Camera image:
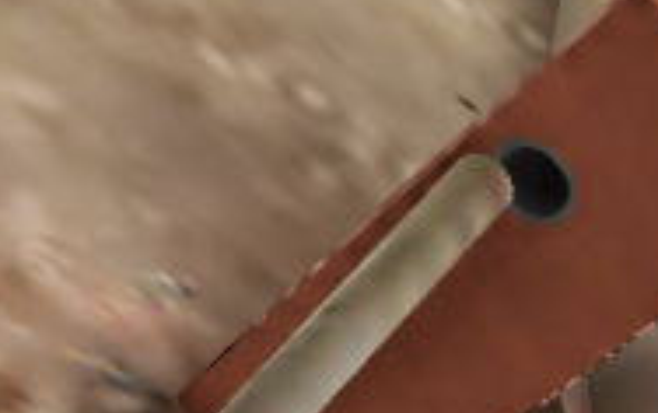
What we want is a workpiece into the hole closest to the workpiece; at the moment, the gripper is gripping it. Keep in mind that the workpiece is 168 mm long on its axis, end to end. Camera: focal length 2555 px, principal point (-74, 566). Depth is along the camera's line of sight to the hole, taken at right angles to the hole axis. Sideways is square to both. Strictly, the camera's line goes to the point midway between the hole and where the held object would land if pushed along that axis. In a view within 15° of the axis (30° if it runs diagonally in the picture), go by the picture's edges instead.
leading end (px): (486, 179)
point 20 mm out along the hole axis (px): (415, 298)
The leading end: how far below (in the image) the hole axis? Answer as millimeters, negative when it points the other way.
-3.0
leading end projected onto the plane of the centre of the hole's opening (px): (496, 169)
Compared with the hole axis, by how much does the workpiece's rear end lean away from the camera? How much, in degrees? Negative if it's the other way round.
-0.9
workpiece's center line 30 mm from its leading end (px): (307, 359)
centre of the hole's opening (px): (533, 181)
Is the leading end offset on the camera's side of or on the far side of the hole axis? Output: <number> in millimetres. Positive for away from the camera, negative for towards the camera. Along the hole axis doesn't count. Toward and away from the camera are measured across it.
1.9
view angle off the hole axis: 40.4°
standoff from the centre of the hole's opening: 1.7 mm
